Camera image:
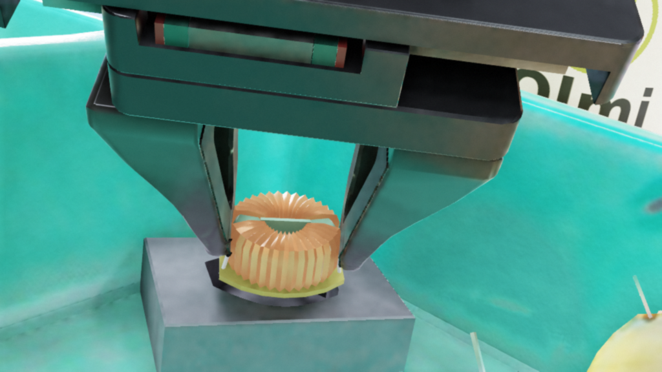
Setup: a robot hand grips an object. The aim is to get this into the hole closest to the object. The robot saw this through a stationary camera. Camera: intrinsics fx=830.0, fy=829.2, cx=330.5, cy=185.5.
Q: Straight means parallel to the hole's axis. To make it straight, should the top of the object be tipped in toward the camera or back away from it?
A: It should be tipped 9 degrees back away from the camera.

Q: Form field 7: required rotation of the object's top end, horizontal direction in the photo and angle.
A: Right, 2°

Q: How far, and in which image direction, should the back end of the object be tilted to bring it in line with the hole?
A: 2° to the right

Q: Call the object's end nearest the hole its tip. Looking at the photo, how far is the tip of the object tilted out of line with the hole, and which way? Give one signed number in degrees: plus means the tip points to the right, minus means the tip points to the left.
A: 2°

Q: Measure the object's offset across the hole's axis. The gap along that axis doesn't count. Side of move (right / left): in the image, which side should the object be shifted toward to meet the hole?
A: Left

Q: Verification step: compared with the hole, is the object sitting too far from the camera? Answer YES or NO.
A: NO

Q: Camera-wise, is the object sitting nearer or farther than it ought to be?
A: nearer

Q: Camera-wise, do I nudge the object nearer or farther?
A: farther
